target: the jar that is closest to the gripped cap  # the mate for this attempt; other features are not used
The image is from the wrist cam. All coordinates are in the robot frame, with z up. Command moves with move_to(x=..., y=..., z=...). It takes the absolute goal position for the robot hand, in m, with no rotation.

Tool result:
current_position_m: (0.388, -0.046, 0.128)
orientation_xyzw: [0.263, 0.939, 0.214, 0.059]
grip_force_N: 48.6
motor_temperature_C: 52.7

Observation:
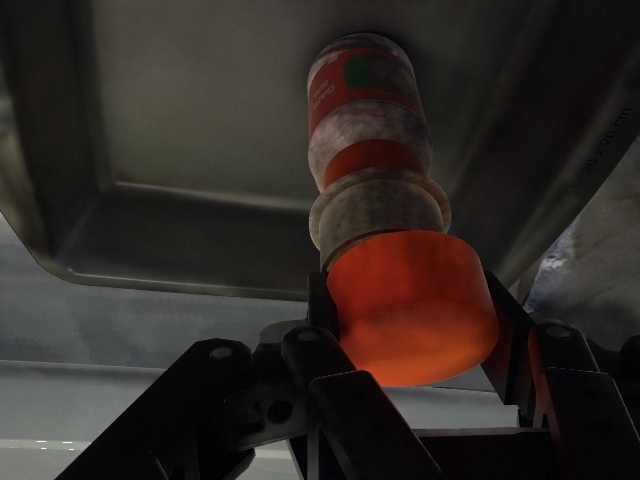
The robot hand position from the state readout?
(0.388, -0.046, 0.128)
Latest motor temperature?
52.7 C
